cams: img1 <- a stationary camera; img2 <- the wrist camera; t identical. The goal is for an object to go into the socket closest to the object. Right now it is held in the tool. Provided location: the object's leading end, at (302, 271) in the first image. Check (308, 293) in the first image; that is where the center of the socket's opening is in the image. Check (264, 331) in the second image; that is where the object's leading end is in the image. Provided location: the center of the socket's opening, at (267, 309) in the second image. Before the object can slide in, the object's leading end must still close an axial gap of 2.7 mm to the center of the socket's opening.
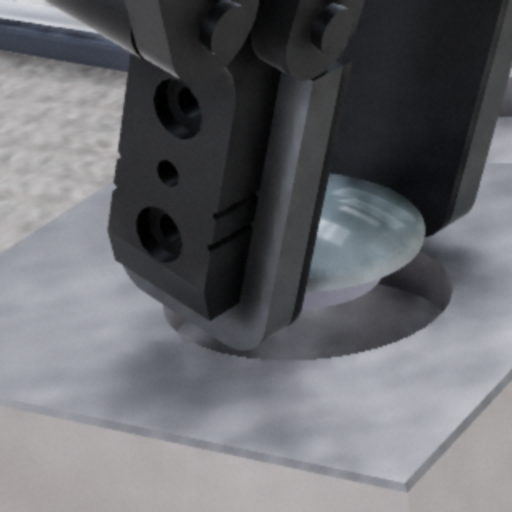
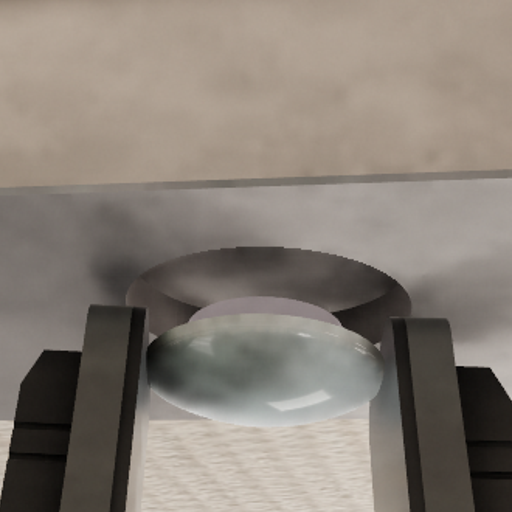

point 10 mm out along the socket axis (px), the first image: (302, 218)
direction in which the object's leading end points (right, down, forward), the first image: [0.00, 0.88, 0.48]
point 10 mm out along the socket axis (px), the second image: (265, 386)
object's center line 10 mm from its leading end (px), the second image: (262, 407)
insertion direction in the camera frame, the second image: [0.05, -0.93, 0.36]
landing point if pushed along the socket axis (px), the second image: (265, 312)
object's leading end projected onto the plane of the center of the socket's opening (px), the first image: (304, 291)
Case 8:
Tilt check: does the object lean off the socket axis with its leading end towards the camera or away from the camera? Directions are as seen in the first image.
away
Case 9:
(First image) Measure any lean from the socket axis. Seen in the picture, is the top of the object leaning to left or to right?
right
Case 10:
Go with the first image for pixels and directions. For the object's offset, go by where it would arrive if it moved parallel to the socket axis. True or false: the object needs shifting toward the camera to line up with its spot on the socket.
True
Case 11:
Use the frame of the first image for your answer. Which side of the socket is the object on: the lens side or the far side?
the far side
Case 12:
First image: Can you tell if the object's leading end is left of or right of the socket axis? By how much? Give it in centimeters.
left, 0.04 cm
